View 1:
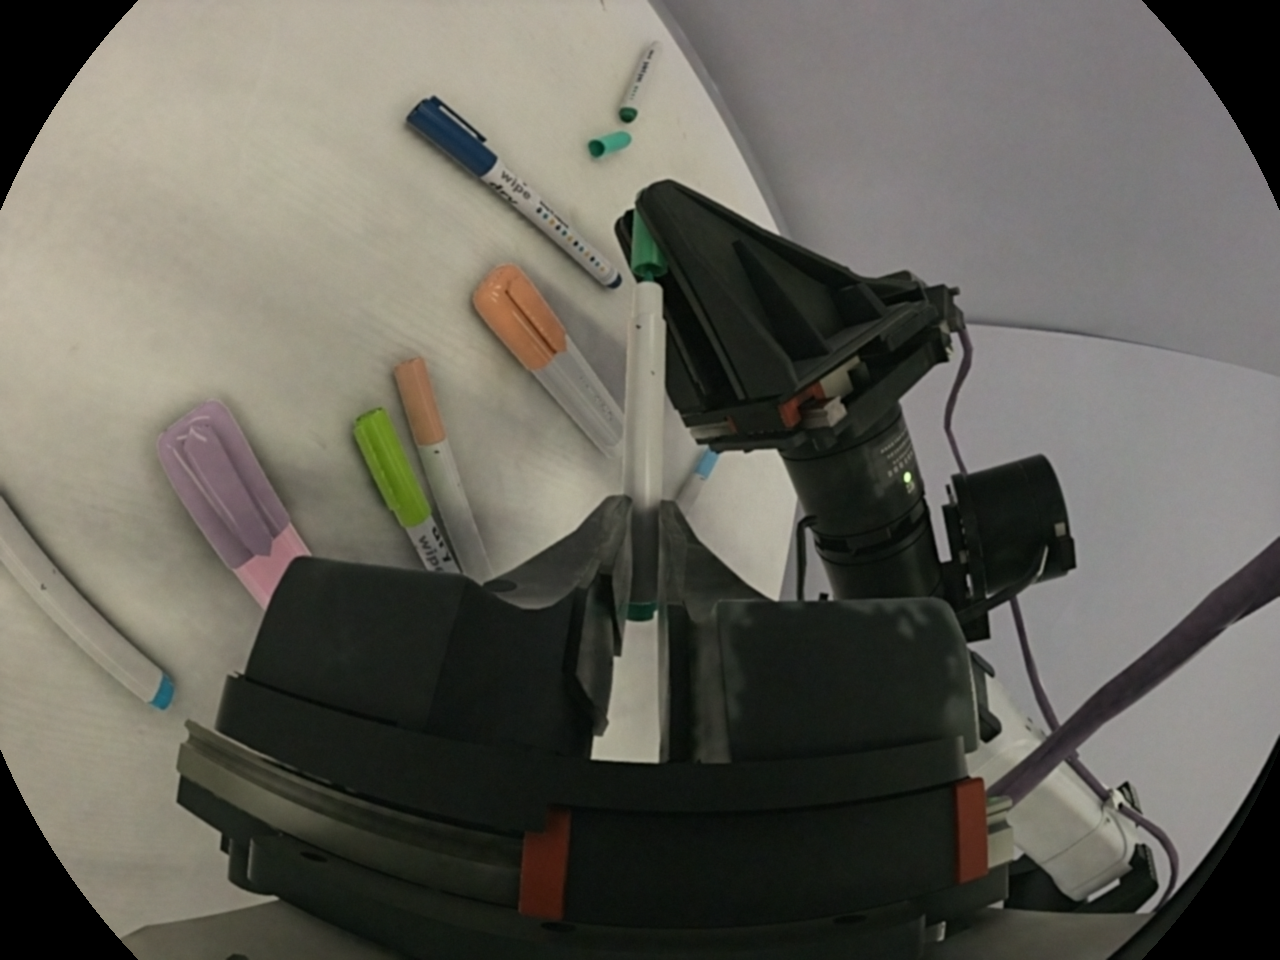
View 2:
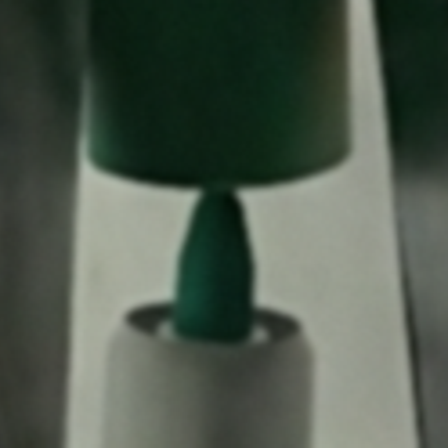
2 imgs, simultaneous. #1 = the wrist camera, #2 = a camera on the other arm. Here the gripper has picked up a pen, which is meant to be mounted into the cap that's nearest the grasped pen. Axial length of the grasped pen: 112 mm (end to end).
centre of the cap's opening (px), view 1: (649, 269)
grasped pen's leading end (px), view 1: (648, 271)
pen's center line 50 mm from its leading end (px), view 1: (644, 416)
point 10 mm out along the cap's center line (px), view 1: (647, 296)
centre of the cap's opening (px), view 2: (220, 166)
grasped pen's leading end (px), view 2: (220, 180)
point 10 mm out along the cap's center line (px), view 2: (223, 401)
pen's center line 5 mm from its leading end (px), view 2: (214, 297)
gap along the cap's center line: 0.7 mm
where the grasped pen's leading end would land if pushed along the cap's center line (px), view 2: (220, 165)
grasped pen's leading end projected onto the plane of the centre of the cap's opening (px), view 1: (648, 269)
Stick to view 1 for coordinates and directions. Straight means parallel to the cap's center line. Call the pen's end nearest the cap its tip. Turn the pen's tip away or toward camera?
toward
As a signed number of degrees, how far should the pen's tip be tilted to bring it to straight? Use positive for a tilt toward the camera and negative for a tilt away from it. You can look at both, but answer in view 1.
+4°
